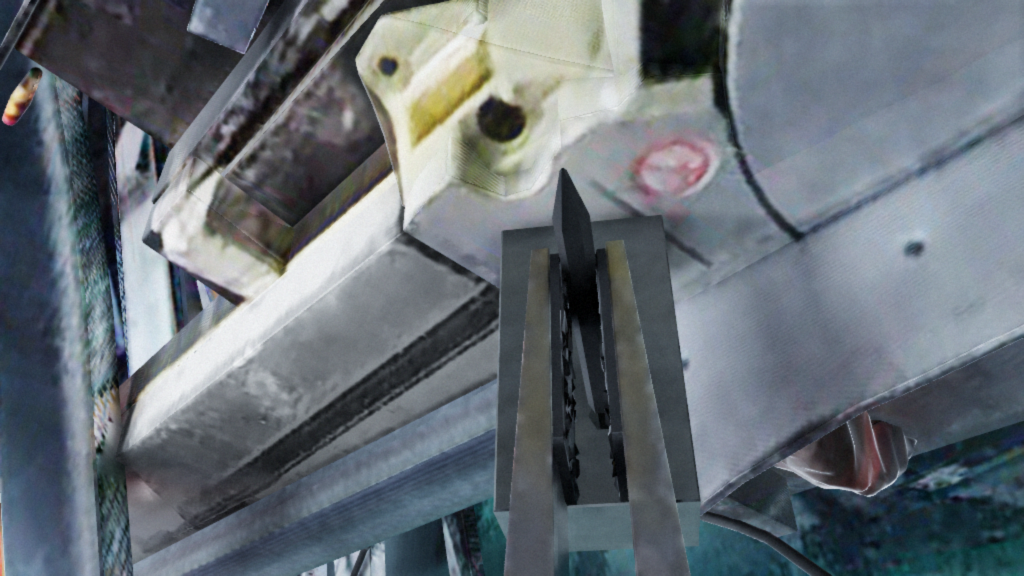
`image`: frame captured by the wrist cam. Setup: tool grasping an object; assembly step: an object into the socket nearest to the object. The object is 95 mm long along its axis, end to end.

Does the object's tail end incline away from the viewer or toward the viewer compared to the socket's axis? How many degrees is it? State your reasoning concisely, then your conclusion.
Leading end at (601, 403)
50 mm back along its center line: (585, 303)
If it were straight, that would be at (585, 300)
The difference has a component of 3.3 px toward the viewer
At about 3.39 px/mm, that's 3.3 / 3.39 = 1.0 mm
Its tail end leans asin(1.0 / 50) = 1° that way, so its leading end points away from the viewer
So: Toward, 1 degree
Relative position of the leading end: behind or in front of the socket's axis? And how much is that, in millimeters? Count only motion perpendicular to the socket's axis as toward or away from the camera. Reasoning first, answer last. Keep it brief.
Leading end at (601, 403), socket at (605, 414)
Gap along the axis ≈ 0.9 mm
Pushed straight in, it lands at (602, 404)
Its miss has a component of 10.4 px away from the viewer
Scale that way ≈ 3.11 px/mm
Offset = 10.4 / 3.11 = 3.3 mm
So: Behind, 3.3 mm
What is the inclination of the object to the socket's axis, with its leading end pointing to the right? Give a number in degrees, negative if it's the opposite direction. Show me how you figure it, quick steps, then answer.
Leading end at (601, 403)
50 mm back along its center line: (585, 303)
If it were straight, that would be at (585, 300)
The difference has a component of 1.1 px to the left
At about 4.23 px/mm, that's 1.1 / 4.23 = 0.3 mm
Its tail end leans asin(0.3 / 50) = 0° that way
So: 0
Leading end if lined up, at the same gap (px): (605, 413)
